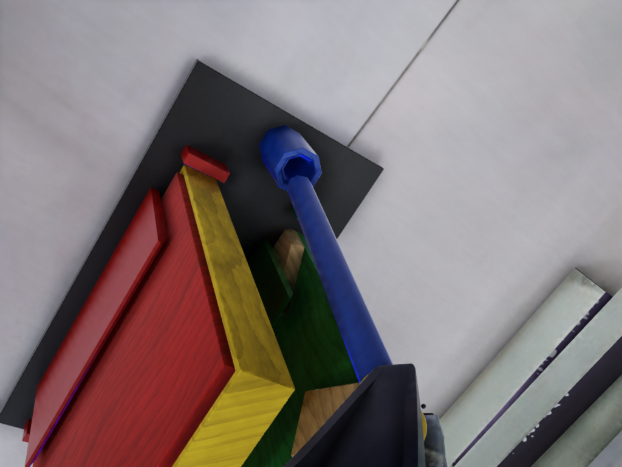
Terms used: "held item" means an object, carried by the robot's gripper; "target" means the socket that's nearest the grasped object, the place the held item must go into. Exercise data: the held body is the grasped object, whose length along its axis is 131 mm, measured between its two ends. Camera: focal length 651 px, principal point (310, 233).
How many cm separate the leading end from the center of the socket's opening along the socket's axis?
0.39 cm
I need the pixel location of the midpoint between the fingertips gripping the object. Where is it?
(408, 388)
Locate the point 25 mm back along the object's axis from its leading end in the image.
(310, 214)
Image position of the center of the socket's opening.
(298, 171)
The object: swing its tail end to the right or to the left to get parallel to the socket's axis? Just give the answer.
Right
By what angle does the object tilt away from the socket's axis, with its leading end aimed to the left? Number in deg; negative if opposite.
-4.0
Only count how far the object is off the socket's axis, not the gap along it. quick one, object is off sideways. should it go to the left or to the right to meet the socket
to the right
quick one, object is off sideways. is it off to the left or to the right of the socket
to the left
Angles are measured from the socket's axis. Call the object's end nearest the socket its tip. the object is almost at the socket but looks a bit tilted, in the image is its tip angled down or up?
its tip is angled up.
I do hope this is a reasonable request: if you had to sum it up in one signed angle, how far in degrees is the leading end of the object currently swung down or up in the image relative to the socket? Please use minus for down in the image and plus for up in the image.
+3.6°
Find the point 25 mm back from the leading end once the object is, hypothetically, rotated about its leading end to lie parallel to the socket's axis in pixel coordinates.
(315, 209)
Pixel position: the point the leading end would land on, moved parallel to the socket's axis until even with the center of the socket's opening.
(295, 179)
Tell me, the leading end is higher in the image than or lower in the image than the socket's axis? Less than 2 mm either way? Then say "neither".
Lower
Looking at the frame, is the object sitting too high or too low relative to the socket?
Too low
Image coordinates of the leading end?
(298, 183)
